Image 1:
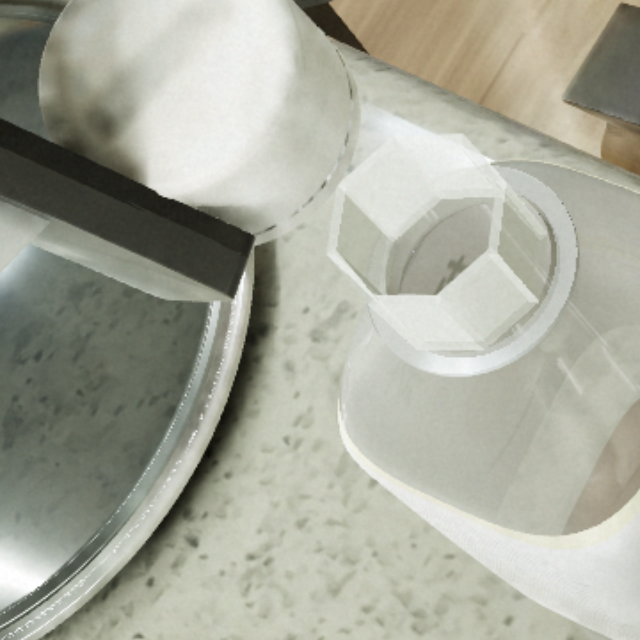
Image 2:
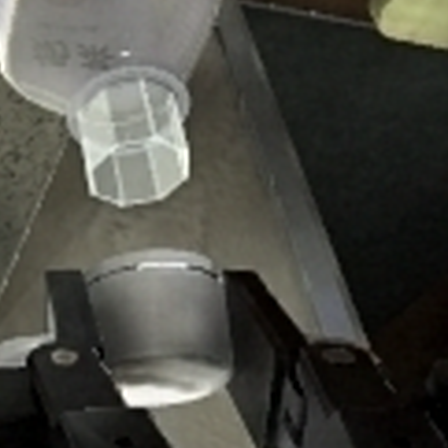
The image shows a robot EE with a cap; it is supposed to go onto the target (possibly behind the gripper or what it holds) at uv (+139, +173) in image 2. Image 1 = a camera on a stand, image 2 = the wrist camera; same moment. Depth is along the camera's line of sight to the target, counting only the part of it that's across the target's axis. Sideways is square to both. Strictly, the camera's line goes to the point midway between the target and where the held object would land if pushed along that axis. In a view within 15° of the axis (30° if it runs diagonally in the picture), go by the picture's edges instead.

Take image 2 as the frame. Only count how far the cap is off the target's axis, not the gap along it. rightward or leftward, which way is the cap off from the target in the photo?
leftward

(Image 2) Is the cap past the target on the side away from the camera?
No

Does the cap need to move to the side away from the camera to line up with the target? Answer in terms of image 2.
Yes

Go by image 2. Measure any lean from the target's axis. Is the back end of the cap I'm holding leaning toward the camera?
No.

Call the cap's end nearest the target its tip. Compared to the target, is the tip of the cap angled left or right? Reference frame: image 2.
Right.
